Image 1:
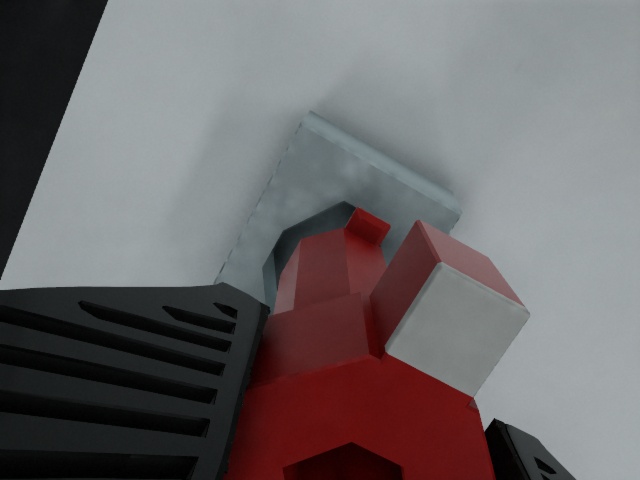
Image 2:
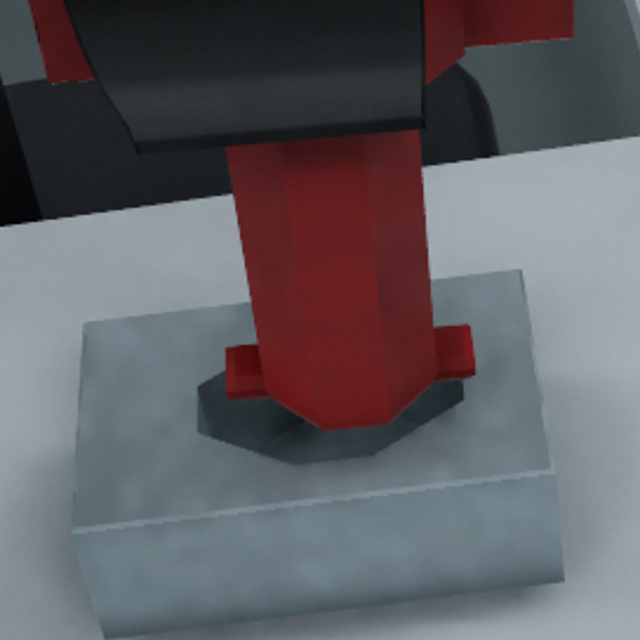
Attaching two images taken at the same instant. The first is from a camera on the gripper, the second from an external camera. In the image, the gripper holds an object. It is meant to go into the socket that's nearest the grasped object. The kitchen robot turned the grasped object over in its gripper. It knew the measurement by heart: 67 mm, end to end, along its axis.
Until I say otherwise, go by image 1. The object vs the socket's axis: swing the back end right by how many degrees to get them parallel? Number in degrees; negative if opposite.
-4
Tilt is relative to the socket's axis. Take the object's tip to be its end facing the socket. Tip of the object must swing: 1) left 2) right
2
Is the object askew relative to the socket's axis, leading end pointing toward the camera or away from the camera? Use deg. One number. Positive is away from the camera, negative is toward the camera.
1
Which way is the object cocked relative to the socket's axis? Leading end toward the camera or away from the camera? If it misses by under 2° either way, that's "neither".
neither
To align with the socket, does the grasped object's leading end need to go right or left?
Left
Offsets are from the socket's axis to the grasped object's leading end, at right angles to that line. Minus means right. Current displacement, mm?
-2.8 mm
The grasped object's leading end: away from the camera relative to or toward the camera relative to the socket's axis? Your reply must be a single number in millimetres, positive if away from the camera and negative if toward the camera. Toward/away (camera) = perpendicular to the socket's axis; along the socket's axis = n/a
-2.4
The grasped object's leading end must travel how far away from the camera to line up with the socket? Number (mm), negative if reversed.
2.4
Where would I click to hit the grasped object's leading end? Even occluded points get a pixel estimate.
x=336, y=275
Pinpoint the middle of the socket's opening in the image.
x=321, y=276
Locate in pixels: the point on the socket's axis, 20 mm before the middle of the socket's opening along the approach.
x=313, y=315
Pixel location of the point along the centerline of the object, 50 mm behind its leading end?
x=343, y=410
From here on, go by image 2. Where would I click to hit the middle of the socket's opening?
x=329, y=392
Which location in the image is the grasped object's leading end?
x=351, y=373
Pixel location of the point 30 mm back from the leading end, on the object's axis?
x=328, y=182
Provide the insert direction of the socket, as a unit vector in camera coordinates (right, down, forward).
[0.07, 0.70, 0.71]
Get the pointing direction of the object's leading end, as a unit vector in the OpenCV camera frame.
[0.02, 0.66, 0.75]
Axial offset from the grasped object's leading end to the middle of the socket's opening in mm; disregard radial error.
4.3 mm
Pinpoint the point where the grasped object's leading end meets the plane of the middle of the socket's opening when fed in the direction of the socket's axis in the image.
x=356, y=400
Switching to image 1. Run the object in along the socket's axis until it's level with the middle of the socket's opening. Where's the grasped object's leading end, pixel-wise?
x=337, y=268
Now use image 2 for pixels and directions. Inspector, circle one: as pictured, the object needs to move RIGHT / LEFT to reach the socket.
Left
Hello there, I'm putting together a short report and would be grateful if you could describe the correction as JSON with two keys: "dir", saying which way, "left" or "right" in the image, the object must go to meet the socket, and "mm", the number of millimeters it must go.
{"dir": "left", "mm": 3.0}
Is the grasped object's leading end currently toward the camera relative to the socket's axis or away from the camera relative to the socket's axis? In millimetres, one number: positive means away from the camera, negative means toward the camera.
-2.1
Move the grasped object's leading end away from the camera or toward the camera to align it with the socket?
Away
